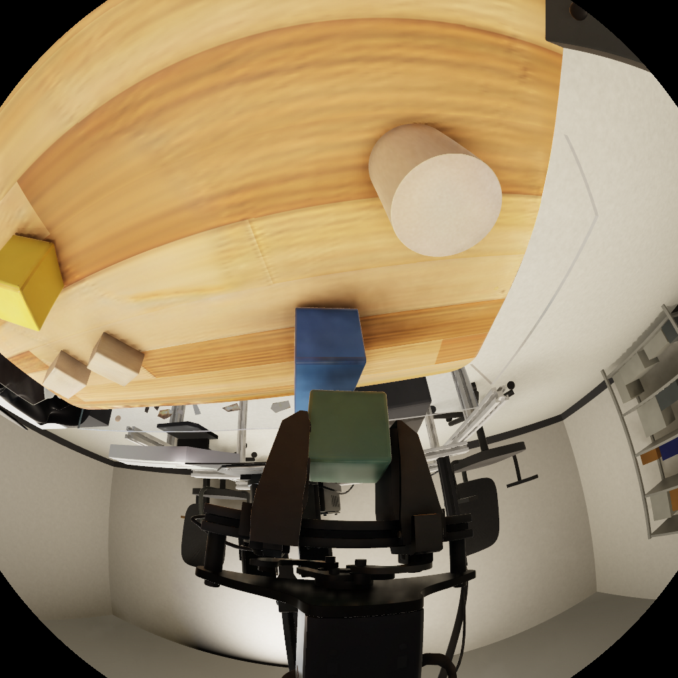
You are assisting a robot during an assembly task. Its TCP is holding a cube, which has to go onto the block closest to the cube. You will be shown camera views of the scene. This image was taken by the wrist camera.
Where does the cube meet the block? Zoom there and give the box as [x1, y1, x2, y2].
[250, 250, 480, 480]
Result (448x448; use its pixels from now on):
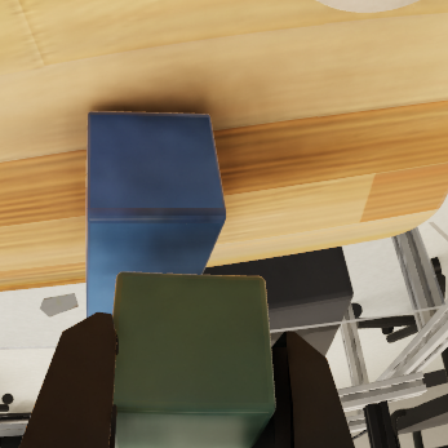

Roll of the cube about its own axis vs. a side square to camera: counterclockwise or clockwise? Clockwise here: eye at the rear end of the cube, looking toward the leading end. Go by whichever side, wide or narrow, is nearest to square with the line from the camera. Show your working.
Across its leading end, its midline runs from (119, 304) to (254, 309)
Square to the camera, that would run from (119, 306) to (255, 307)
So it's rolled about 3° clockwise
Answer: clockwise

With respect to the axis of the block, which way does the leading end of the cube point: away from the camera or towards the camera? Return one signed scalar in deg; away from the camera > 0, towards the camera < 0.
9

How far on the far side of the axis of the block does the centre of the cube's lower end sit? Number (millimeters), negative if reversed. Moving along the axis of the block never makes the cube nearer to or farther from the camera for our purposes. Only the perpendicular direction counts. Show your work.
Leading end at (187, 307), block at (144, 280)
Gap along the axis ≈ 11.9 mm
Pushed straight on, it lands at (182, 260)
Its miss has a component of 17.1 px towards the camera
Scale that way ≈ 1.77 px/mm
Offset = 17.1 / 1.77 = 9.7 mm
Answer: -9.7

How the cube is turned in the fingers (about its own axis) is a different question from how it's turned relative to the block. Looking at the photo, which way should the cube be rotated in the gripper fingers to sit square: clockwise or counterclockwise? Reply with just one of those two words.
clockwise

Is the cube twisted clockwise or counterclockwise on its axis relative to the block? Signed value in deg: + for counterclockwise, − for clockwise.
6

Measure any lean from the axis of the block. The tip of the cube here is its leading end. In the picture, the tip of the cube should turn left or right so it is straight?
left

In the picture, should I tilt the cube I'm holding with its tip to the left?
Yes
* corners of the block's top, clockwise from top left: (86, 218), (228, 217), (183, 321), (86, 323)
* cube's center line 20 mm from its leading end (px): (186, 390)
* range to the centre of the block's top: 13.8 cm
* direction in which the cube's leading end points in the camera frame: [0.02, -0.71, 0.70]
